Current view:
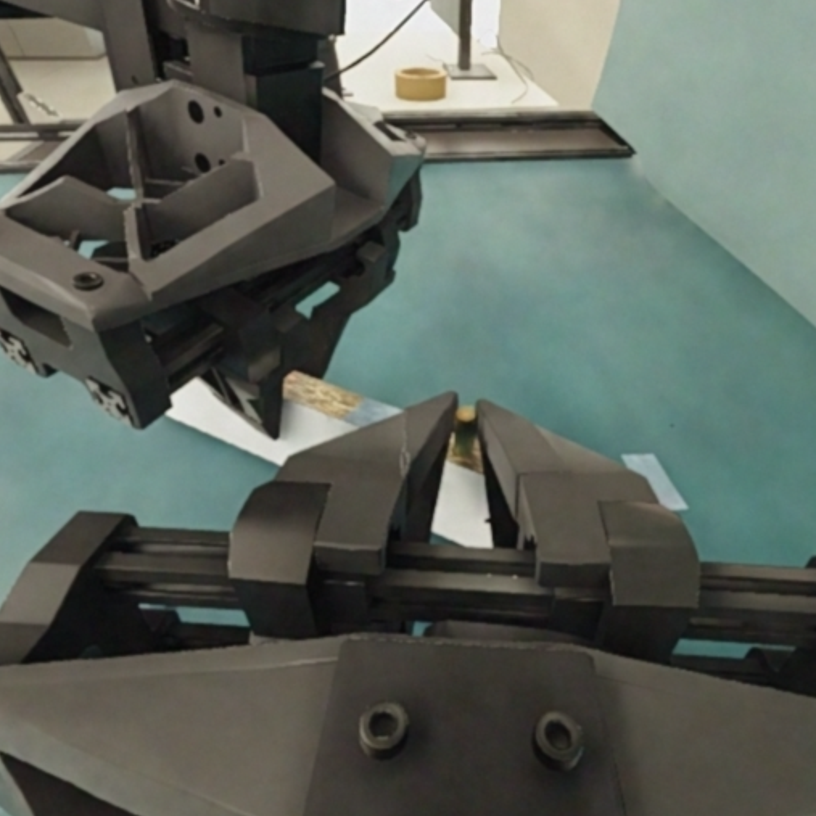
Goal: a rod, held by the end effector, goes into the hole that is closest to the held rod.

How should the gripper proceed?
Swing the rod's top 11 deg farther from the camera, pivoting on its lower end. Shift the rod 1 mm left and 3 mm farther from the camera. Then push it straight in.
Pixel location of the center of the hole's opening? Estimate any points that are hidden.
(461, 449)
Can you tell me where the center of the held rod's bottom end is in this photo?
(463, 450)
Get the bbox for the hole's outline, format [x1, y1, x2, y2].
[451, 441, 472, 458]
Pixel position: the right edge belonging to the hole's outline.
(472, 450)
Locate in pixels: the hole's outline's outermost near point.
(461, 458)
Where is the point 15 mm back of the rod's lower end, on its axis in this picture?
(465, 428)
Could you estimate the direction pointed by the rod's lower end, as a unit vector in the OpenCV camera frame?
[-0.01, 0.57, 0.82]
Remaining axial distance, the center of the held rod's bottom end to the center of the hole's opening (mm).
3 mm
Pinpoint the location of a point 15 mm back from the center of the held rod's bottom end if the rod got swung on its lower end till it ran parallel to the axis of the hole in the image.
(465, 422)
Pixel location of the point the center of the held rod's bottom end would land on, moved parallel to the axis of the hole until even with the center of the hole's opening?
(462, 456)
